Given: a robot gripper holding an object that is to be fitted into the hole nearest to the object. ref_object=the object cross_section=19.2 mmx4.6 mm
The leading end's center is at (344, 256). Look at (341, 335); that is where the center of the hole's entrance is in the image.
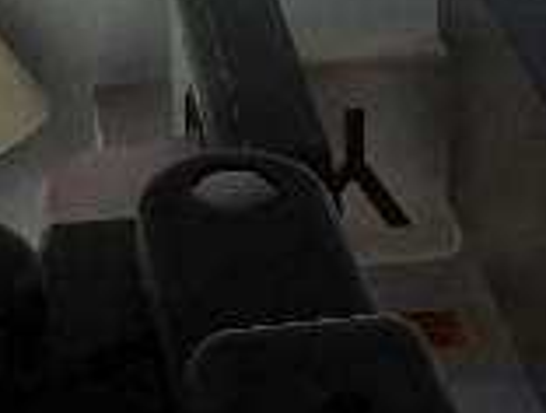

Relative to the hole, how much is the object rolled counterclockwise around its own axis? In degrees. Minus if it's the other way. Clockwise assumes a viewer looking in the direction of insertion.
1
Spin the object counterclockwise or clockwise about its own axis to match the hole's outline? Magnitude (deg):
1° clockwise
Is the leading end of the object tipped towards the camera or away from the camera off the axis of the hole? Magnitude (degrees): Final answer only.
2° away
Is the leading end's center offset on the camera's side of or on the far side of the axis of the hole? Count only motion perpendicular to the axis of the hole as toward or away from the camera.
far side
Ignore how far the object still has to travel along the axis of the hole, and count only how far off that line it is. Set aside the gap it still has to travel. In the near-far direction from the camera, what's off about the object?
It's too far from the camera.
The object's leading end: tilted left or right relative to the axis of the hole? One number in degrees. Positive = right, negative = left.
-1
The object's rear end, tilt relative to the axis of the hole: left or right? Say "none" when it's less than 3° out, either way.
none
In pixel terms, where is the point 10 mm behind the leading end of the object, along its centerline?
(345, 151)
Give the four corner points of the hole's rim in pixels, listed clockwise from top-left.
(216, 326), (454, 308), (469, 344), (224, 362)
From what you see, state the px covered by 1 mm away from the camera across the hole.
6.1
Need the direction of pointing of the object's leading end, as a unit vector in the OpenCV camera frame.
[0.04, 0.93, 0.36]
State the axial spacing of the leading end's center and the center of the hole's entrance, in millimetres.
6.0
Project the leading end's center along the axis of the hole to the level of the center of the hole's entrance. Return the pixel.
(345, 319)
